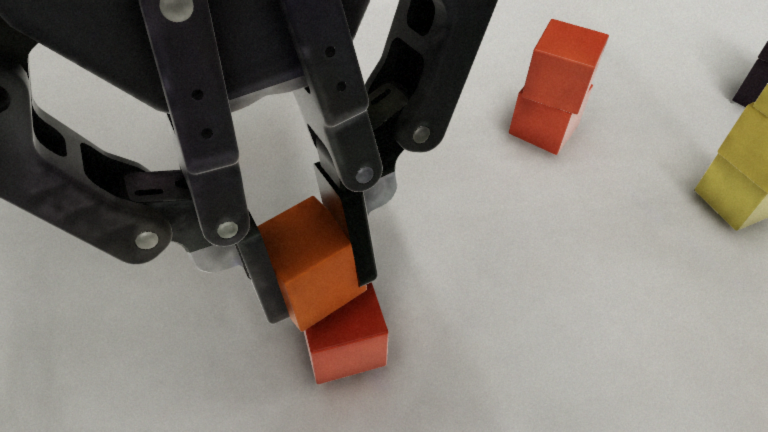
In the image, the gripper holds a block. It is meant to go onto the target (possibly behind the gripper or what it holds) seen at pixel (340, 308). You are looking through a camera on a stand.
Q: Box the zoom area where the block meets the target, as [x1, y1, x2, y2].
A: [190, 140, 470, 420]
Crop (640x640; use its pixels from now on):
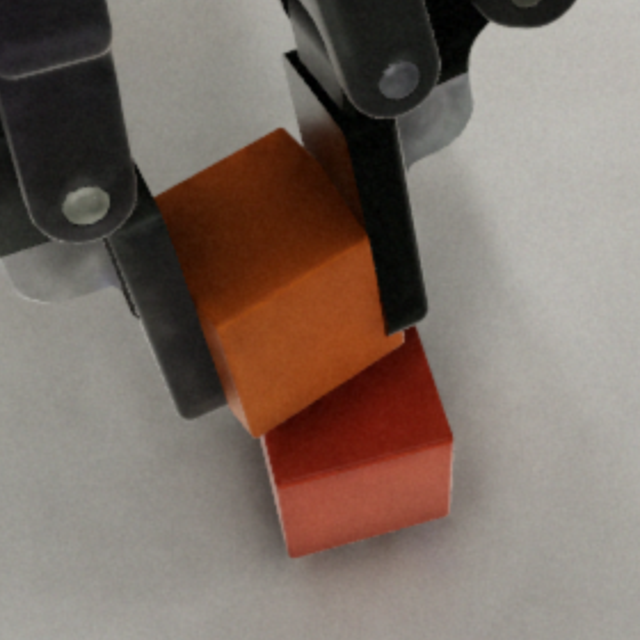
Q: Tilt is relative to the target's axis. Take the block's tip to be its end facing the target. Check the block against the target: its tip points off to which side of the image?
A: Right
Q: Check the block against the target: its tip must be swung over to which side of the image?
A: Left
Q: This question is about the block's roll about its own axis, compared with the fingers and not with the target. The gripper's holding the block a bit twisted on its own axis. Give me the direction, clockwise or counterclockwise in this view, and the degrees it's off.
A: Counterclockwise, 11°
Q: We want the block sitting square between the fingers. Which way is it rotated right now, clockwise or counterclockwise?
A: Right now it's rotated counterclockwise, by 11°.
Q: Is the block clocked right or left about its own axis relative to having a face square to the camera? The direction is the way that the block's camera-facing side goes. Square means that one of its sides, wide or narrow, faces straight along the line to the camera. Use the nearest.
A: right
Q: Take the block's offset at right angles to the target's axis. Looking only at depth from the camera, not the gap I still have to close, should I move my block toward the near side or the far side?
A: Toward the near side.
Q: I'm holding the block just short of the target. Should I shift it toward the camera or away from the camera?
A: I should shift it toward the camera.
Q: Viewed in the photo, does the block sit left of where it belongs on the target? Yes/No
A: Yes
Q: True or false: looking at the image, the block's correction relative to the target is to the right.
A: True
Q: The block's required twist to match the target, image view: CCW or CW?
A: CW
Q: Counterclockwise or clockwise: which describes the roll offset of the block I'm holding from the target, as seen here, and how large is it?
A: Counterclockwise, 21°.
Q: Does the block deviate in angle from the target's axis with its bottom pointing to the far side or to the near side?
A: near side
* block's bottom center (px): [284, 336]
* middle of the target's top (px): [344, 385]
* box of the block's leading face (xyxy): [164, 241, 407, 443]
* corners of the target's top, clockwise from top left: [237, 332], [406, 292], [456, 440], [275, 489]
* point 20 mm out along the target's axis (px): [338, 310]
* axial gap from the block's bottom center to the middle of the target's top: 3.2 mm
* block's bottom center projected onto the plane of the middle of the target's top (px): [285, 347]
